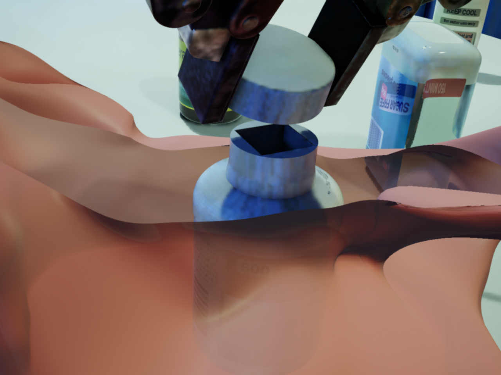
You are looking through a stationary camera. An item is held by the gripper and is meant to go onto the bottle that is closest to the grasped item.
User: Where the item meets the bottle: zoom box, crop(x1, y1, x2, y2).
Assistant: crop(170, 40, 360, 230)
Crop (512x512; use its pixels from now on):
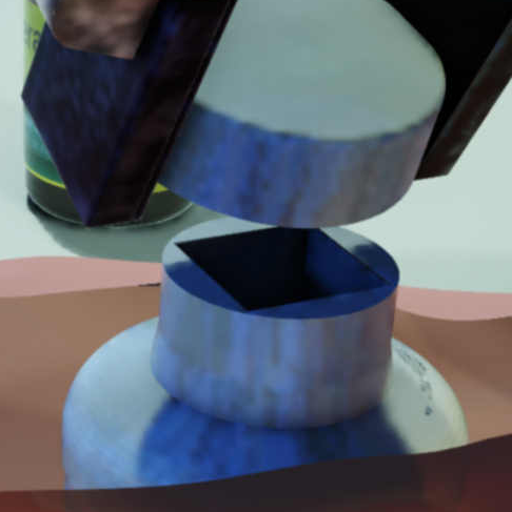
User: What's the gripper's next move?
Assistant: Tilt the item's back end 10° left and 12° away from the camera, pivoting on its bottom. Move the item 0.4 cm right and 0.5 cm away from the camera. Then push it straight on.
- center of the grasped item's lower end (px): [260, 125]
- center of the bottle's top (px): [280, 263]
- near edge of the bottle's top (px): [277, 318]
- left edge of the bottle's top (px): [161, 253]
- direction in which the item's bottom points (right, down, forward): [-0.22, 0.71, 0.67]
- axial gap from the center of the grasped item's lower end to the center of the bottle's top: 2.1 cm
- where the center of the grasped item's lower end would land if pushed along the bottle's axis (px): [248, 278]
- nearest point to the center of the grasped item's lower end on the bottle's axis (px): [293, 112]
